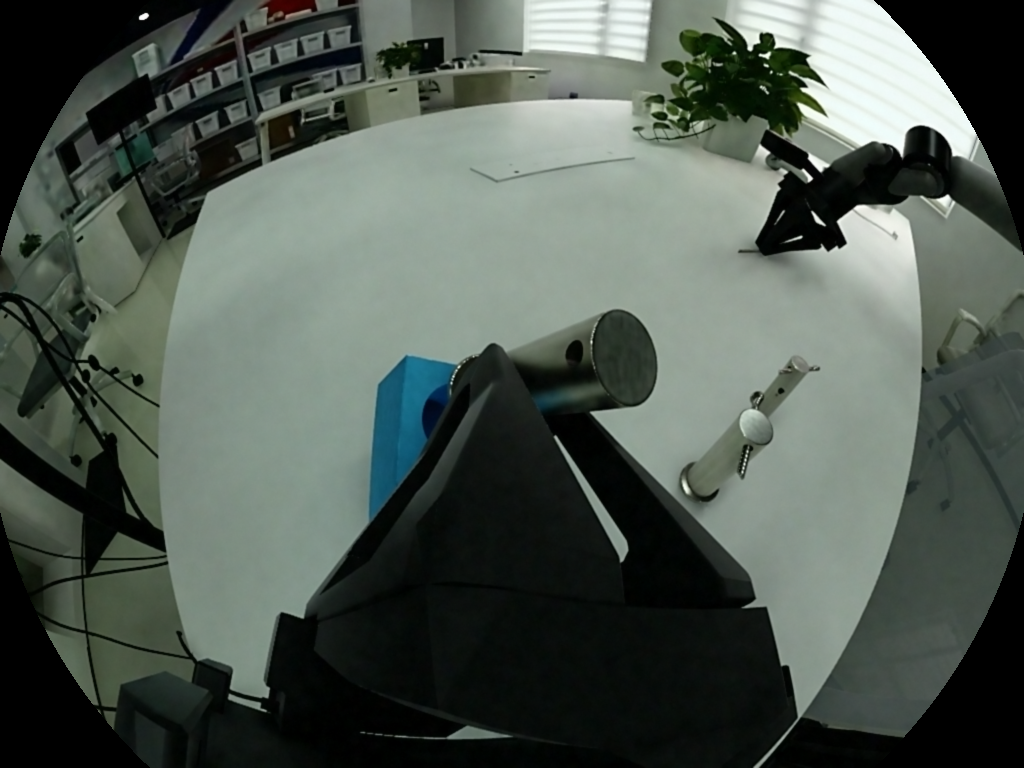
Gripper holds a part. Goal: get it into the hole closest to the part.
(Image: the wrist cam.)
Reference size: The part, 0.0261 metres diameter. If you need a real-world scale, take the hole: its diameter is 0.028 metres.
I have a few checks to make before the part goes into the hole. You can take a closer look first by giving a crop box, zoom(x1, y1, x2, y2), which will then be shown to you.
zoom(390, 270, 690, 570)
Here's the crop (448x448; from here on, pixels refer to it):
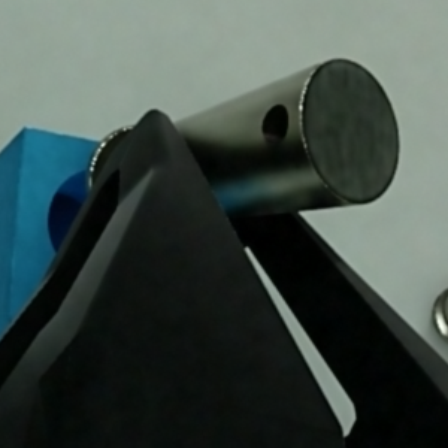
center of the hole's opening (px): (102, 224)
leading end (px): (138, 183)
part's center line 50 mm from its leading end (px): (284, 147)
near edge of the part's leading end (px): (87, 200)
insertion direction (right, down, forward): [-0.53, 0.21, 0.82]
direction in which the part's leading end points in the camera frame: [-0.50, 0.13, 0.85]
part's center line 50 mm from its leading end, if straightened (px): (291, 121)
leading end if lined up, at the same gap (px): (127, 217)
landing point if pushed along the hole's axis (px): (113, 193)
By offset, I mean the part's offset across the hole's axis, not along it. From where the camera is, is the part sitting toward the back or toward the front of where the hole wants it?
back
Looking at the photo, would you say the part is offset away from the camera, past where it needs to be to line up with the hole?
Yes
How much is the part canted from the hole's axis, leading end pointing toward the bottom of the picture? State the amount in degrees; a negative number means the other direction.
-3.9
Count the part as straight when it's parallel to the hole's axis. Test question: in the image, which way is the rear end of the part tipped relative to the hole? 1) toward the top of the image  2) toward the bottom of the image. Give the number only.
2
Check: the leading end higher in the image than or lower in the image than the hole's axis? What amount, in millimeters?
higher, 6.2 mm
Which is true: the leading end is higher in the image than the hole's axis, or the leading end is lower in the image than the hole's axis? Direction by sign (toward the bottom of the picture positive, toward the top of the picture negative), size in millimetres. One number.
-6.2
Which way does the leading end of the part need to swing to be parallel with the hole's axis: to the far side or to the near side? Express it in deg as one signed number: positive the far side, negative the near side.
-3.5
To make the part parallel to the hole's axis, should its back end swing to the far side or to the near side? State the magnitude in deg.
far side, 3.5°
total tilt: 5.2°
